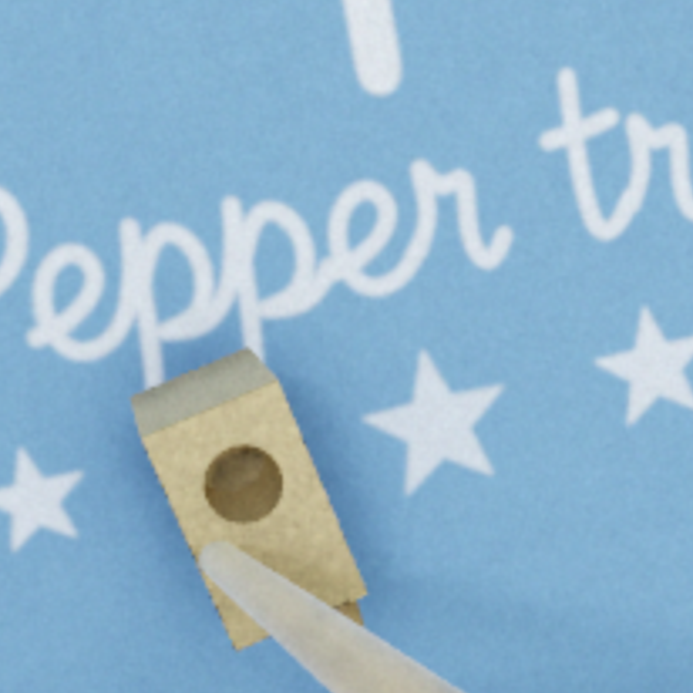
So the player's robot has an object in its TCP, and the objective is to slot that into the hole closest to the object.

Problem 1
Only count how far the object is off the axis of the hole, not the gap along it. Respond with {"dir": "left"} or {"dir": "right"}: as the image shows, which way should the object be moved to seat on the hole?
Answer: {"dir": "right"}

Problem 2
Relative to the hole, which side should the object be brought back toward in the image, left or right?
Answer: Right

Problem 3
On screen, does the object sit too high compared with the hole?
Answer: No

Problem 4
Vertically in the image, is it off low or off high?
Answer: Low

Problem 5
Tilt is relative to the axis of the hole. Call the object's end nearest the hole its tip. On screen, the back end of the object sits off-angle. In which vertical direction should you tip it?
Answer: Down

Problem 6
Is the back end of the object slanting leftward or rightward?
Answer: It slants rightward.

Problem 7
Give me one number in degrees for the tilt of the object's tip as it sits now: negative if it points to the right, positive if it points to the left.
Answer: +3°
